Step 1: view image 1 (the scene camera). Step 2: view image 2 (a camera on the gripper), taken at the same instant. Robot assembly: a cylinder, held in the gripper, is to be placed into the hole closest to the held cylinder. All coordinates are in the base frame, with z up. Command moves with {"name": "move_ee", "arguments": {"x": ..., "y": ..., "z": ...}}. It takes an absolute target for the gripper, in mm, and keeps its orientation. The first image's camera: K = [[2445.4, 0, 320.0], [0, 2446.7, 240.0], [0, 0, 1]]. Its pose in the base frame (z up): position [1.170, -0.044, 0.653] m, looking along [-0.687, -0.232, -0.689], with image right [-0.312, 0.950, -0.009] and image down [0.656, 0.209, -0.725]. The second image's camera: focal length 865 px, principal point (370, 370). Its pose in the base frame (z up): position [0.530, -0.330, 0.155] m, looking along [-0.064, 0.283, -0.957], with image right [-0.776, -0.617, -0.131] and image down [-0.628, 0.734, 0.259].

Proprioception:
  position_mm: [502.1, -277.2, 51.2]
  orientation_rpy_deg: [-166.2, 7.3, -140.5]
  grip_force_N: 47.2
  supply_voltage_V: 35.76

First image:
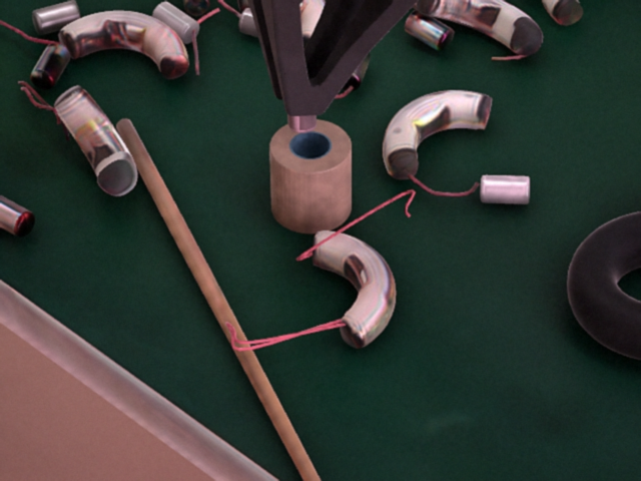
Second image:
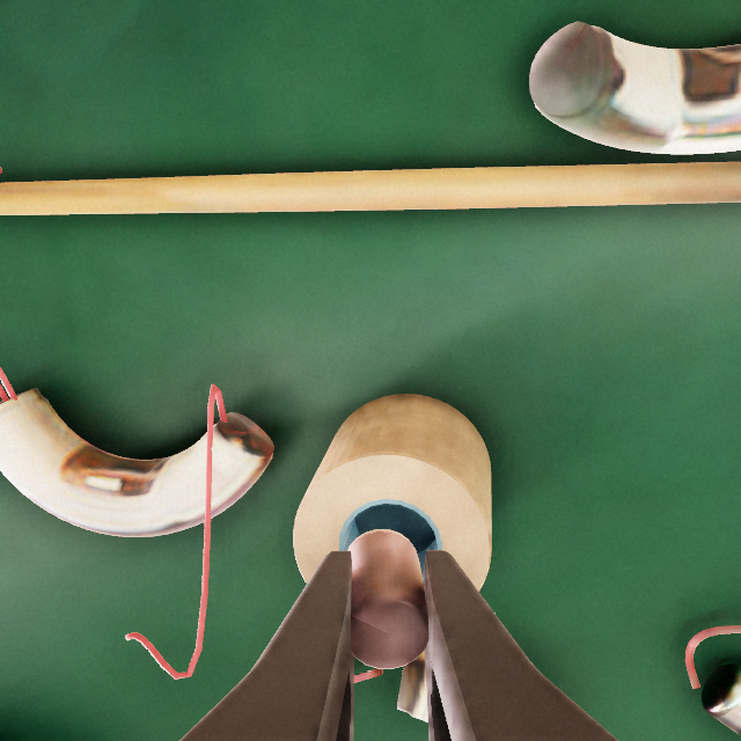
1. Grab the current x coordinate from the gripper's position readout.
502.1 mm
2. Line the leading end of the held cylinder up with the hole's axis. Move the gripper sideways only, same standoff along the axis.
{"name": "move_ee", "arguments": {"x": 500.0, "y": -274.9, "z": 51.2}}
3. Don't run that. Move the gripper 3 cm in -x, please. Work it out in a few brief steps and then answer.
Now at [502.1, -277.2, 51.2]
Move by [-30.0, 0.0, 0.0]
x: 502.1 - 30.0 = 472.1
y: -277.2 + 0.0 = -277.2
z: 51.2 + 0.0 = 51.2
Final answer: {"name": "move_ee", "arguments": {"x": 472.1, "y": -277.2, "z": 51.2}}
